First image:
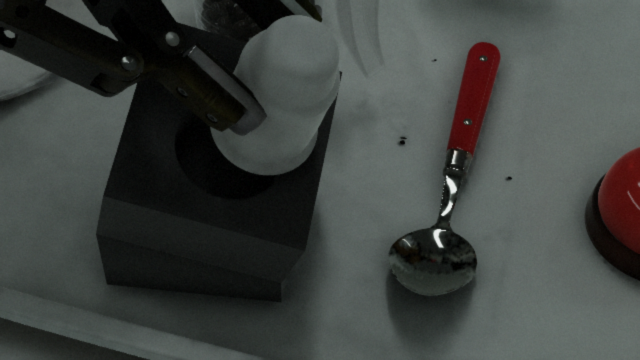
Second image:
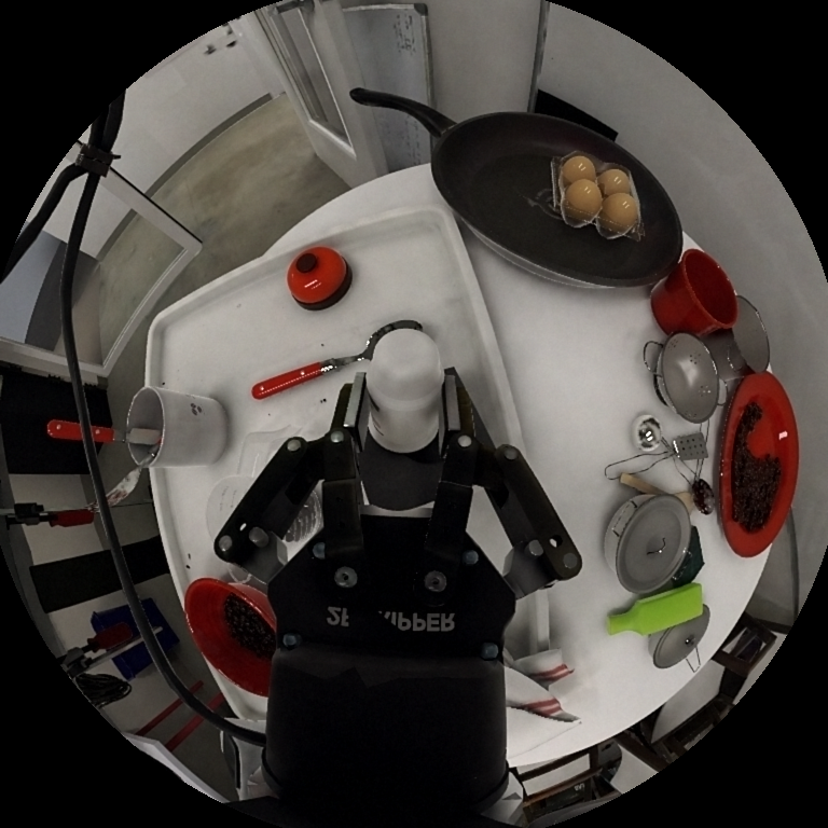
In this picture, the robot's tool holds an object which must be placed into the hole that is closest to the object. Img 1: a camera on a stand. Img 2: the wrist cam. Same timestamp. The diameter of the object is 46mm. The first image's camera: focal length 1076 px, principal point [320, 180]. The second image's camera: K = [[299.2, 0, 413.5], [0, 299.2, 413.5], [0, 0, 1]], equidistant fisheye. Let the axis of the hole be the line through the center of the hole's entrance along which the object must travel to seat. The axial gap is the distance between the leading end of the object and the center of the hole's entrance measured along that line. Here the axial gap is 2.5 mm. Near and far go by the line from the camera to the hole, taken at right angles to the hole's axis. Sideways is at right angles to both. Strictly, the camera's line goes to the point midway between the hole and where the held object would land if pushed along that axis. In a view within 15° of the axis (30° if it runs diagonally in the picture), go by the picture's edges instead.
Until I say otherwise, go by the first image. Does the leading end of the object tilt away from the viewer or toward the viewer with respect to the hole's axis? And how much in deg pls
away, 0.5°
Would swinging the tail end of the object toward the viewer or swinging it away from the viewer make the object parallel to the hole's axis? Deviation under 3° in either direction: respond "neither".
neither
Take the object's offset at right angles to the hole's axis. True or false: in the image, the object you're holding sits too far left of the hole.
False
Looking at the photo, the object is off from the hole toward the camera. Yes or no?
No
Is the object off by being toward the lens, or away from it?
Away from the lens, 14.6 mm.
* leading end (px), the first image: [264, 124]
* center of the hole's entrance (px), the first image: [230, 146]
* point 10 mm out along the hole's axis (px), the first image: [235, 136]
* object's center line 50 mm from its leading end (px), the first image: [291, 70]
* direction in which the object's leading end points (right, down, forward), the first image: [-0.25, 0.37, 0.90]
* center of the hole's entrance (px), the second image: [428, 428]
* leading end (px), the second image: [403, 418]
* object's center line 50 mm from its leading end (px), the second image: [405, 373]
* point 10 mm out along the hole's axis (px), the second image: [430, 422]
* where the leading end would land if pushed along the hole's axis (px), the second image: [403, 420]
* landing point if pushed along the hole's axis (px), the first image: [262, 127]
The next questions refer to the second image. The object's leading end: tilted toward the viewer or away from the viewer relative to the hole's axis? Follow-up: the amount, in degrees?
toward, 0.5°
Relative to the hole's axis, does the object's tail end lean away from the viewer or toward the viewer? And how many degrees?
away, 0.5°
